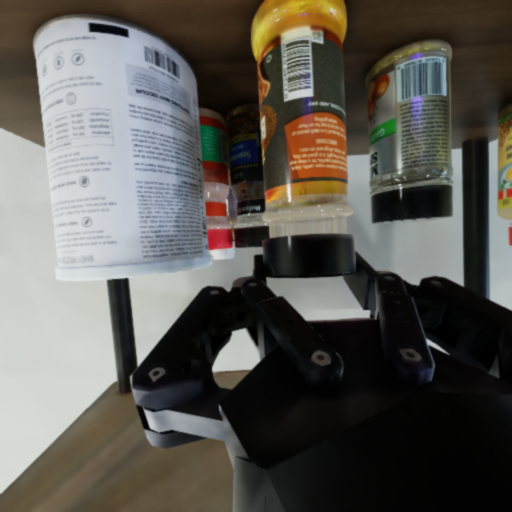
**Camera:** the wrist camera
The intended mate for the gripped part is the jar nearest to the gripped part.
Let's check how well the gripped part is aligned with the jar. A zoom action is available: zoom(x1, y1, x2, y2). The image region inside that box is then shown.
zoom(250, 170, 410, 330)
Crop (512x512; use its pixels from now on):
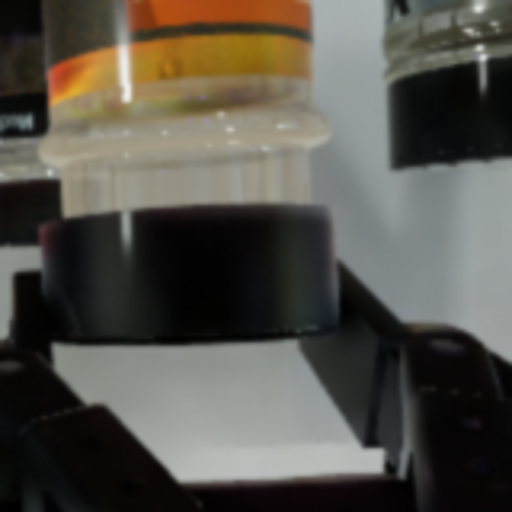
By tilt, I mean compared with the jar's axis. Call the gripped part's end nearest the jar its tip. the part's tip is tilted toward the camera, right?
no
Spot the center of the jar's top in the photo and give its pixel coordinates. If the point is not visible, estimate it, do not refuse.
(180, 161)
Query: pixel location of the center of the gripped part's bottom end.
(181, 220)
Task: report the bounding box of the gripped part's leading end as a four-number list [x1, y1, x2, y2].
[40, 202, 334, 233]
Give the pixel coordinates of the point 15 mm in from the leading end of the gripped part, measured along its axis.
(185, 297)
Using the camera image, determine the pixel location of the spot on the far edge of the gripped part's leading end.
(182, 230)
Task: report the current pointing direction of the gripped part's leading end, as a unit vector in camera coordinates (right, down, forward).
[-0.04, -1.00, 0.03]
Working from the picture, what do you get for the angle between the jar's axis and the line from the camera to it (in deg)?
86
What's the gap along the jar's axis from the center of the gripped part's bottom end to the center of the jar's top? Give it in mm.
11.4 mm
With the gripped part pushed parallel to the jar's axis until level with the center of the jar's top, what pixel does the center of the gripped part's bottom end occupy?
(178, 161)
